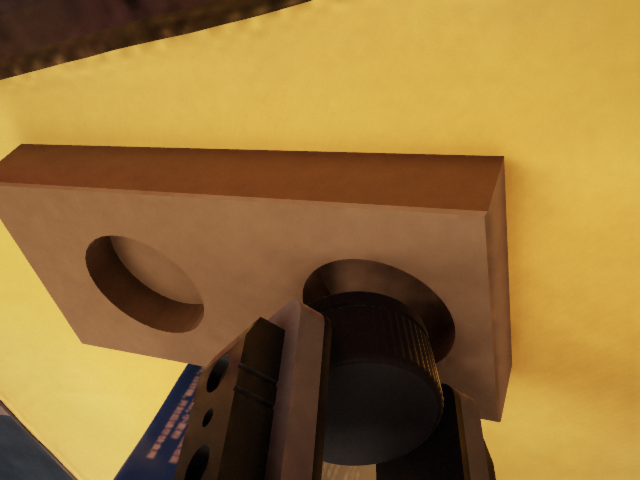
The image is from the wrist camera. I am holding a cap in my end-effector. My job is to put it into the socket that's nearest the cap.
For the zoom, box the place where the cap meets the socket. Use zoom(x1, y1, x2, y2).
zoom(220, 130, 530, 440)
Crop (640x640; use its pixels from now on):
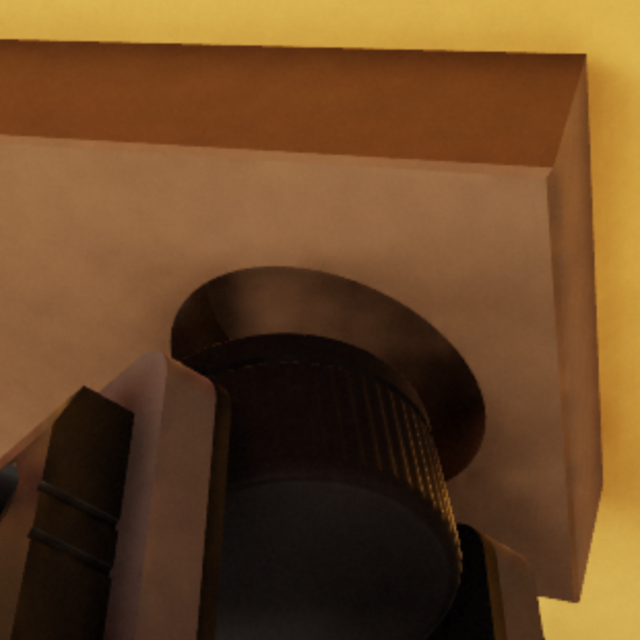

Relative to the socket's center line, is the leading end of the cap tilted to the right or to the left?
left
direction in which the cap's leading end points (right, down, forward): [-0.05, -0.57, 0.82]
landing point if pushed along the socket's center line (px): (298, 394)

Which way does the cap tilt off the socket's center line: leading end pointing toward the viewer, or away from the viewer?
away

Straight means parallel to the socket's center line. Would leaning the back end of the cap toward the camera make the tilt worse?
Yes
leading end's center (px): (273, 451)
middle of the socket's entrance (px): (322, 388)
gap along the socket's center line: 0.75 cm
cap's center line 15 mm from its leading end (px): (288, 573)
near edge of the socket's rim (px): (366, 285)

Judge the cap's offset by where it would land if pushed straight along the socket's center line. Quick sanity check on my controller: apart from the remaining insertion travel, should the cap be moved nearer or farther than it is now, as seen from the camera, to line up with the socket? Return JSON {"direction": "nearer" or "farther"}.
{"direction": "nearer"}
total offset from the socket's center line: 0.31 cm
